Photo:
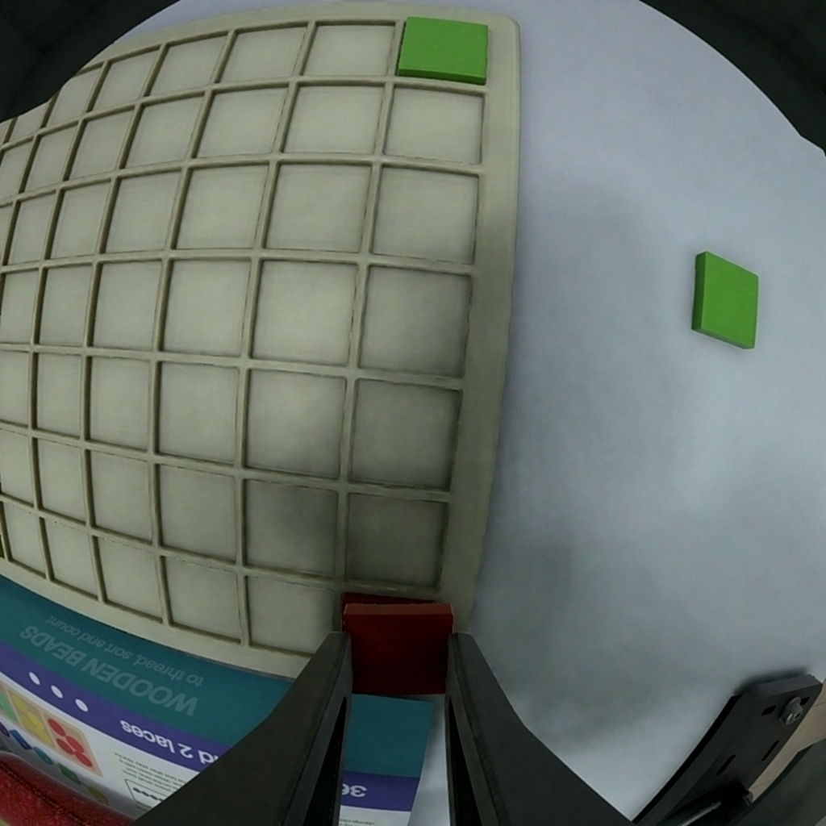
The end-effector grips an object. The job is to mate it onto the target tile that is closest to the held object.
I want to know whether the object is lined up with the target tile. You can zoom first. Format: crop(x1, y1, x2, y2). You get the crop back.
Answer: crop(250, 450, 500, 700)
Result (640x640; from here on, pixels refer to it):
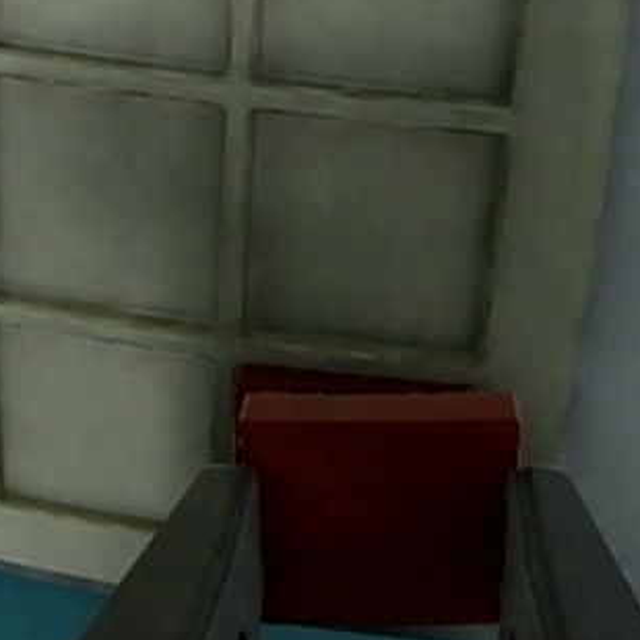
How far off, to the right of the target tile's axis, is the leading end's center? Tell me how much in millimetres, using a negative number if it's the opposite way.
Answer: 3.7
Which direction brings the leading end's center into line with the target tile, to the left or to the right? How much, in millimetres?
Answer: Left, 3.7 mm
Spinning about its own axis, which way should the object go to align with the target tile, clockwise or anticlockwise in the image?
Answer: It should go clockwise.
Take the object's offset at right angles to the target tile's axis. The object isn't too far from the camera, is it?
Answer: No, it isn't.
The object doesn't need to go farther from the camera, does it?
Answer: Yes, it does.
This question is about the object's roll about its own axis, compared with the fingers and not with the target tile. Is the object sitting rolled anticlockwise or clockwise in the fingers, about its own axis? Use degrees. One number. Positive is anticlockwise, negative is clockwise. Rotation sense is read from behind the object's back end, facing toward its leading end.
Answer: 2
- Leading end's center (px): [382, 500]
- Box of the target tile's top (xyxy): [231, 380, 474, 576]
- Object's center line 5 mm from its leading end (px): [381, 529]
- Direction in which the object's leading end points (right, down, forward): [-0.02, -0.06, 1.00]
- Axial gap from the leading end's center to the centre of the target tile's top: 11.8 mm
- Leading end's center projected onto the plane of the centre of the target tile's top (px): [384, 437]
